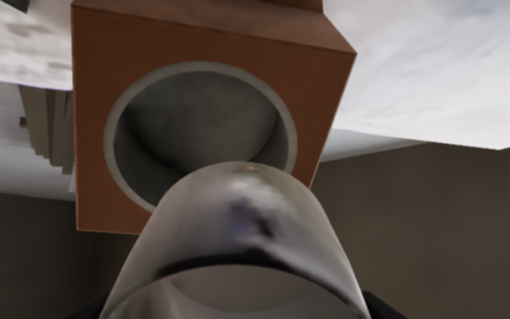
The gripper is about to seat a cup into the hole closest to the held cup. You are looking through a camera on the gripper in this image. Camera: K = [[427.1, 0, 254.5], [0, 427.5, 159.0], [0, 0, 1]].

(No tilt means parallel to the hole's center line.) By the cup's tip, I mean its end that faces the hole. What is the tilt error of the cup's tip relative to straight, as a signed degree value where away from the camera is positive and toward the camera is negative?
+11°
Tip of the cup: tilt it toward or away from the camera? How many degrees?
Toward, 11°
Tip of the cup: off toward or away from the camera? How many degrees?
Away, 11°
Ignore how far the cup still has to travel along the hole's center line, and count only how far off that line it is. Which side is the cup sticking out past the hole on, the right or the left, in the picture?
right
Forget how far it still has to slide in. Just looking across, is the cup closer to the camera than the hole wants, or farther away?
farther away
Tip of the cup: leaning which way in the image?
Right
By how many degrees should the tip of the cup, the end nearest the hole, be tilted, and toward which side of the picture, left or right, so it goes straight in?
5° to the left
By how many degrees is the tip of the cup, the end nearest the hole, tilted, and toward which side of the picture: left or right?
5° to the right
